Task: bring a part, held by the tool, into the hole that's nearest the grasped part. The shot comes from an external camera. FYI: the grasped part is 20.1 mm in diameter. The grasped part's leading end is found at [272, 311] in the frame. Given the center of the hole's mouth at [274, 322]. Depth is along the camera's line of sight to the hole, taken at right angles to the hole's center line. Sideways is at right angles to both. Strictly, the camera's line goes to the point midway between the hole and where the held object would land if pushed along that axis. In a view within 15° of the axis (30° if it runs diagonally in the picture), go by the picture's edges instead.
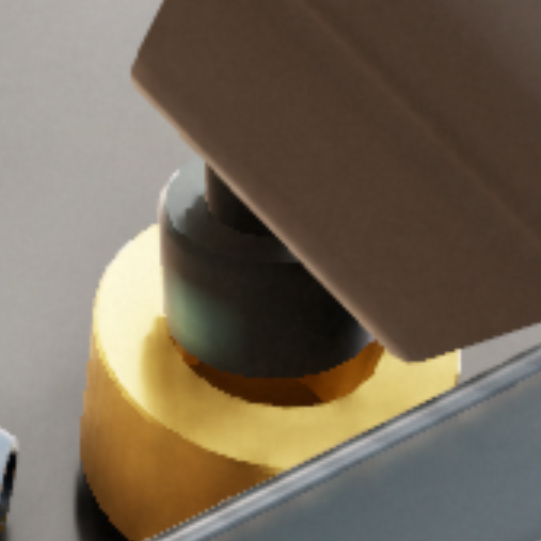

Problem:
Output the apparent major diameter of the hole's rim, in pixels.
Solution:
220 px

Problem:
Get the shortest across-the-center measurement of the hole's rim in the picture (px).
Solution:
156 px

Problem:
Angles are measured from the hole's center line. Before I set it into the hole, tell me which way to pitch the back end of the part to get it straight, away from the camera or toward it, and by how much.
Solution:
Toward the camera by 3°

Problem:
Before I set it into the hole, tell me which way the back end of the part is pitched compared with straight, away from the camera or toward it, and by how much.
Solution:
Away from the camera by 3°

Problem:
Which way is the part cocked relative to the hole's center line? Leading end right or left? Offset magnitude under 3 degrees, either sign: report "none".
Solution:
Right

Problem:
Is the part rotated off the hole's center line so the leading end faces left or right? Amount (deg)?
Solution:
Right, 11 degrees

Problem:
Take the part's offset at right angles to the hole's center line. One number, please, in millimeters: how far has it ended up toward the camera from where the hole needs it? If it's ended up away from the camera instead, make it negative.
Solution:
+1.9 mm

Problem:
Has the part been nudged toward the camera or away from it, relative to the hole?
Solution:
Toward it

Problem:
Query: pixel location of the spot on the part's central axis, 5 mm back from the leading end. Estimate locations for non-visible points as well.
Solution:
[272, 271]

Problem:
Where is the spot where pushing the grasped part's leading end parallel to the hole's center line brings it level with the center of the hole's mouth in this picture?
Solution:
[264, 335]

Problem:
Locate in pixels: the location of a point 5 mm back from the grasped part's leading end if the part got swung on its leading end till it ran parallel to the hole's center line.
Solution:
[282, 275]
